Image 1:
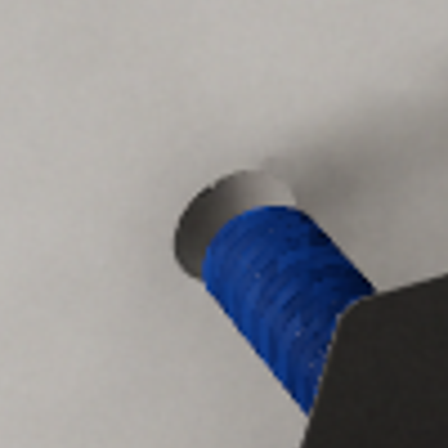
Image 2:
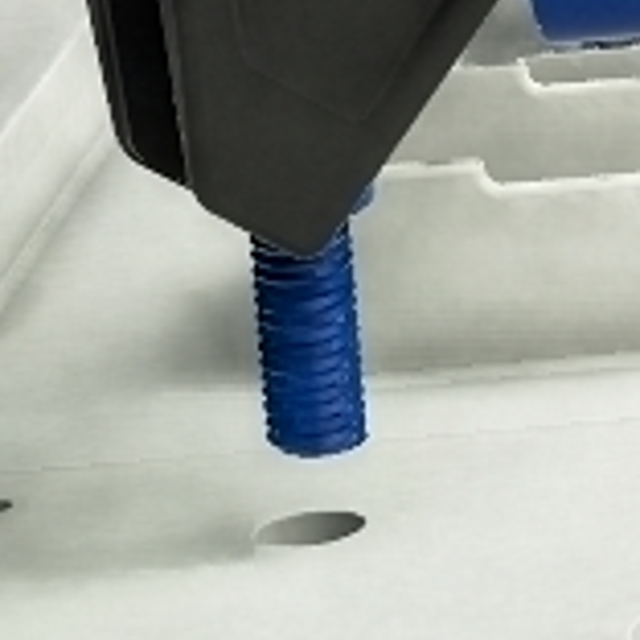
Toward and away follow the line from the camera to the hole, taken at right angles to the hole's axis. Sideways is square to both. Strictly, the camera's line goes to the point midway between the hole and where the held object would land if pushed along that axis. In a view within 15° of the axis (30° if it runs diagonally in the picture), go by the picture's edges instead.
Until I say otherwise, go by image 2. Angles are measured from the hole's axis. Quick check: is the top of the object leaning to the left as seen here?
No.
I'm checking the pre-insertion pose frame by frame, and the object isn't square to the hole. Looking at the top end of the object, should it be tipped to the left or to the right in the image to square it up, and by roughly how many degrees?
To the left, about 2°
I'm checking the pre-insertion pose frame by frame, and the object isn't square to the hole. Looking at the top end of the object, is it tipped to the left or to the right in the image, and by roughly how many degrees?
To the right, about 2°
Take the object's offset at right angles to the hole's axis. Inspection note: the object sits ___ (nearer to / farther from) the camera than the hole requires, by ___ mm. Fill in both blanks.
Nearer to, 5.1 mm
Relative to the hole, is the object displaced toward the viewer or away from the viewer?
Toward the viewer
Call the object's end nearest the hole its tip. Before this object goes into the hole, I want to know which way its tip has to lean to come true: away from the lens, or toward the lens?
Toward the lens
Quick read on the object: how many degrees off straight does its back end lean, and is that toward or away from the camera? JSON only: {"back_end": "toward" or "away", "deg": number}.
{"back_end": "toward", "deg": 7}
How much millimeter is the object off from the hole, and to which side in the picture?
1.5 mm to the right
